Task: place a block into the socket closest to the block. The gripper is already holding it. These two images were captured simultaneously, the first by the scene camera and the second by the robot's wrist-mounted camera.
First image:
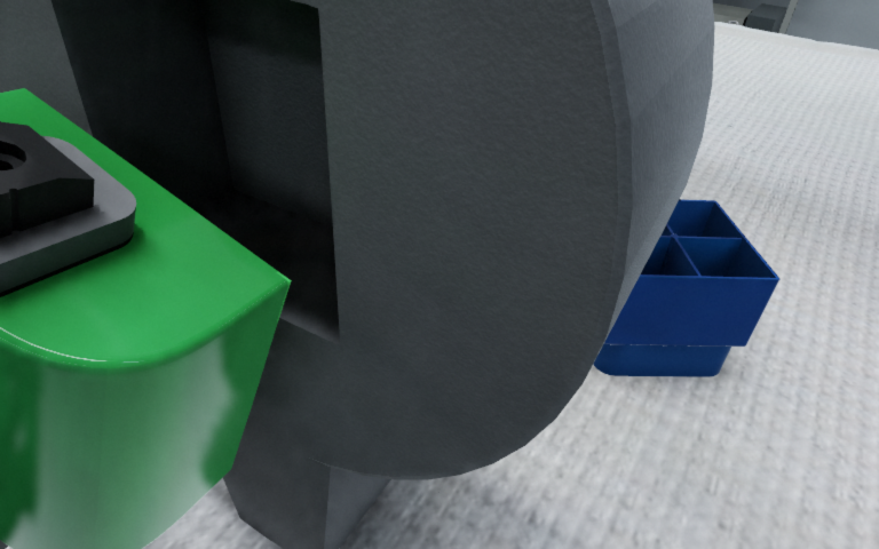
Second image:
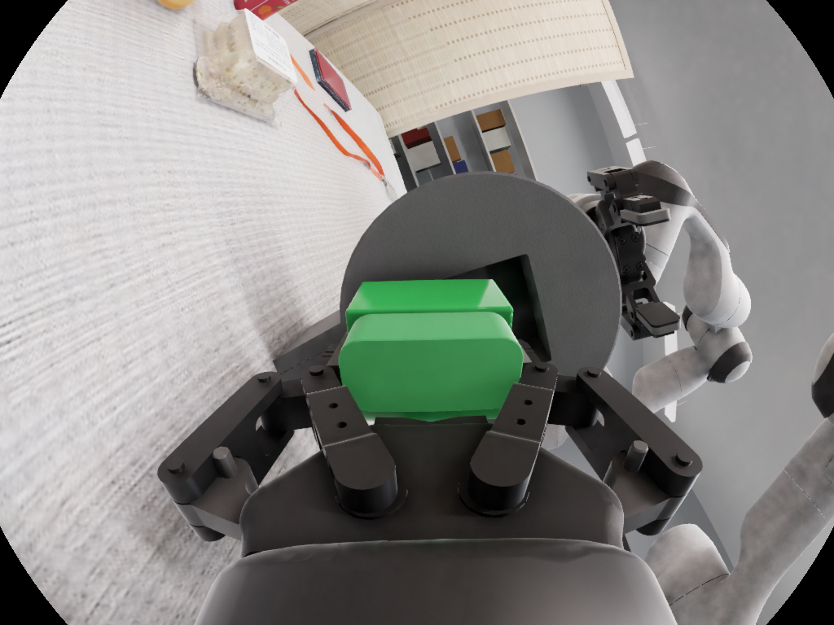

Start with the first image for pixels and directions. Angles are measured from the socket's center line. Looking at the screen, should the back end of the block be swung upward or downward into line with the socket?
downward
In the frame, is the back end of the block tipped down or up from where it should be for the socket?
up
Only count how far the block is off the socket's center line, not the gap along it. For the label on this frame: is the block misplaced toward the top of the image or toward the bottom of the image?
Bottom
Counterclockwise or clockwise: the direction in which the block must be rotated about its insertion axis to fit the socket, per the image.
counterclockwise
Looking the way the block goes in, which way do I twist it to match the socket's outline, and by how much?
Counterclockwise, 19°
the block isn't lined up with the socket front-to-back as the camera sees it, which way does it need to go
forward, toward the camera
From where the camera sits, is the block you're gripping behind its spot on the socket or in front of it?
Behind
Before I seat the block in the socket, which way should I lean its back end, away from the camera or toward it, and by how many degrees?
Away from the camera, by 6 degrees.
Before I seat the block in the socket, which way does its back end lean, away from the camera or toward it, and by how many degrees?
Toward the camera, by 6 degrees.
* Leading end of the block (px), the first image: (137, 301)
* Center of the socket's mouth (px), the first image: (196, 158)
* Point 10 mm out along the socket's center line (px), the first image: (152, 178)
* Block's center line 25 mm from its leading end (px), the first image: (17, 369)
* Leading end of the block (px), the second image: (428, 340)
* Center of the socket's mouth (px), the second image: (485, 327)
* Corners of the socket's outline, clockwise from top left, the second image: (409, 290), (527, 253), (552, 360), (446, 389)
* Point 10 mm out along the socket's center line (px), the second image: (486, 334)
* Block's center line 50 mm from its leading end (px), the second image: (431, 401)
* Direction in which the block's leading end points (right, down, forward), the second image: [0.01, -0.37, 0.93]
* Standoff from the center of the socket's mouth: 15.2 mm
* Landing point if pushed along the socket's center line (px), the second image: (431, 328)
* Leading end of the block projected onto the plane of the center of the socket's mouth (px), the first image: (195, 265)
